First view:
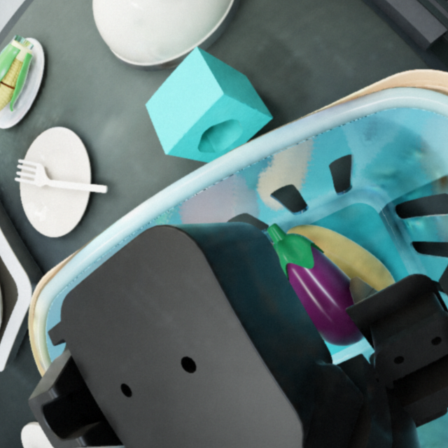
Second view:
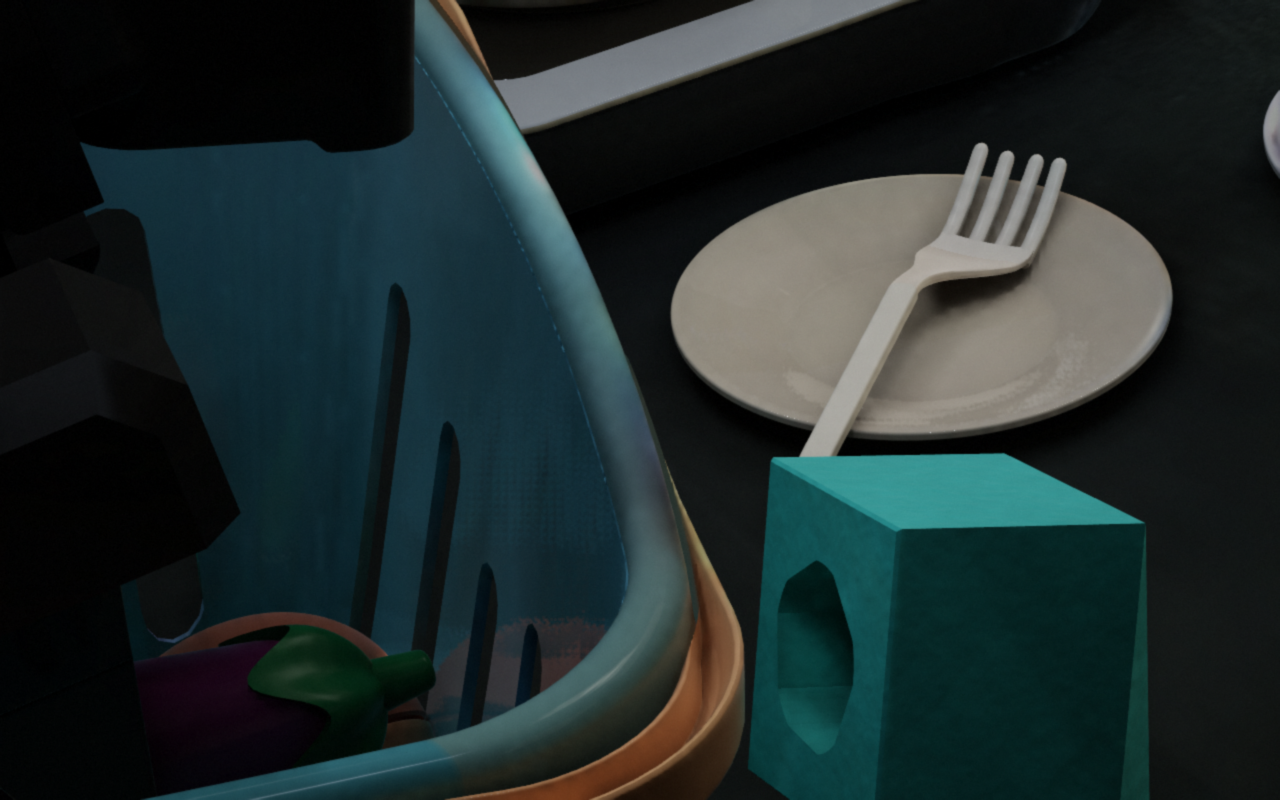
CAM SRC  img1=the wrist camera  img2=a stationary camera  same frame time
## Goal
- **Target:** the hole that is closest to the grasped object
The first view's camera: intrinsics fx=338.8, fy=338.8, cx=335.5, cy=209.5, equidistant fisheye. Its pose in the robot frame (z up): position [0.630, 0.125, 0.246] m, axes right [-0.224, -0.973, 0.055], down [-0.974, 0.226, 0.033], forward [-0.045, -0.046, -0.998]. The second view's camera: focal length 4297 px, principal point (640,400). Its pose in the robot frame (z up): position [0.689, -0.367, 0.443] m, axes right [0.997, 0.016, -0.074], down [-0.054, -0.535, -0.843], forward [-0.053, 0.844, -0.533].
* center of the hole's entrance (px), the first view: (220,137)
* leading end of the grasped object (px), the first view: (270,225)
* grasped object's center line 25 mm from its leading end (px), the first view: (299,263)
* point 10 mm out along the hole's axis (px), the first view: (227,149)
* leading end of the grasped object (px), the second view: (431,667)
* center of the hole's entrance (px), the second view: (813,656)
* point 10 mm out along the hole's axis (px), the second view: (753,658)
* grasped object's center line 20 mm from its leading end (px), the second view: (305,711)
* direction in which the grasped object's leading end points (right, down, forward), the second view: [0.91, -0.31, 0.26]
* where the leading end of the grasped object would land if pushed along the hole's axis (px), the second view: (813,653)
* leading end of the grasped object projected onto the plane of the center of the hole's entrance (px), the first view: (220,137)

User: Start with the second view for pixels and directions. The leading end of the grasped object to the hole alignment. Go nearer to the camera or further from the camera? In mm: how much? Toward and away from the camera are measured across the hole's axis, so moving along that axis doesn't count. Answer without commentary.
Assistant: further, 0.1 mm

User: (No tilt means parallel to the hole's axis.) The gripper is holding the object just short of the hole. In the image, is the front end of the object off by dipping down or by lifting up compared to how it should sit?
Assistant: up

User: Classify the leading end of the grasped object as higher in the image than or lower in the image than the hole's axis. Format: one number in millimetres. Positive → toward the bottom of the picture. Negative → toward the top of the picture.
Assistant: -0.5

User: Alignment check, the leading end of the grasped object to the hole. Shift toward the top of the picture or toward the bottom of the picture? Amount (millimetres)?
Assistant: down, 0.5 mm

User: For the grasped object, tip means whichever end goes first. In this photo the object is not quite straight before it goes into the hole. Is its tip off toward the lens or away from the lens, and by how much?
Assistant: Toward the lens, 7°

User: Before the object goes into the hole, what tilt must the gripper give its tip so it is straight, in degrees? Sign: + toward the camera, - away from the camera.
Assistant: -7°
